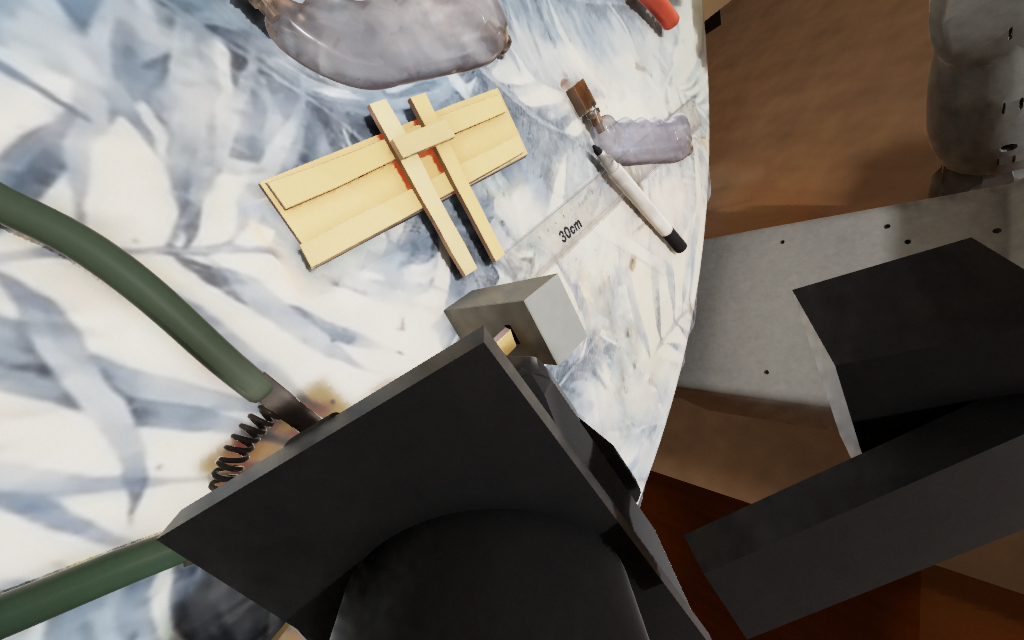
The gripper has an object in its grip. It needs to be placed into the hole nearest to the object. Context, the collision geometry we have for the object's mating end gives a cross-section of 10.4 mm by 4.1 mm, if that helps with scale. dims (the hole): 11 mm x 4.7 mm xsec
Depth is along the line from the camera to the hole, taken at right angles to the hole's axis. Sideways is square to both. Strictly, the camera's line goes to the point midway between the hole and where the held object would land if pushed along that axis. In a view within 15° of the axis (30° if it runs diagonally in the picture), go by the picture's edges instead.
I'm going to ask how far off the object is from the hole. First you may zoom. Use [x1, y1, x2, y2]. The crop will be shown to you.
[470, 300, 570, 400]
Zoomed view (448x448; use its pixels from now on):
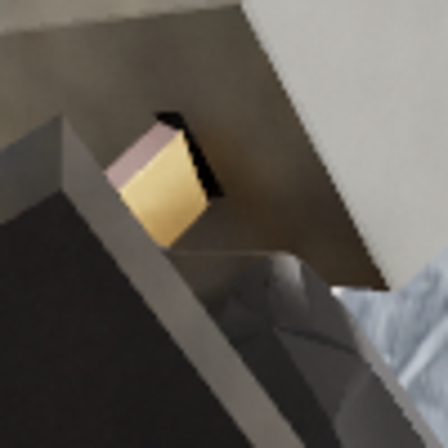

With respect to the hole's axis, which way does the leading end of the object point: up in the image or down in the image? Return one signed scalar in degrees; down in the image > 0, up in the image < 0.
-4

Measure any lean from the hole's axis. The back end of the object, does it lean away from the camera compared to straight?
Yes

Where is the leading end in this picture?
(188, 162)

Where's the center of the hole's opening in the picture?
(190, 155)

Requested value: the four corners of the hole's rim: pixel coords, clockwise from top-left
(153, 112), (179, 111), (227, 199), (200, 198)

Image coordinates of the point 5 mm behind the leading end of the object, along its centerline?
(156, 193)

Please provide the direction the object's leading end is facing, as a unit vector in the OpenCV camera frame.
[0.67, -0.63, 0.40]

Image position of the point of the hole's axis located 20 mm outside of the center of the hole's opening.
(57, 269)

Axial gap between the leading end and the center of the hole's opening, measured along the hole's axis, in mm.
0.8 mm

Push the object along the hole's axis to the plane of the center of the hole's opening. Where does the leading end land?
(193, 158)
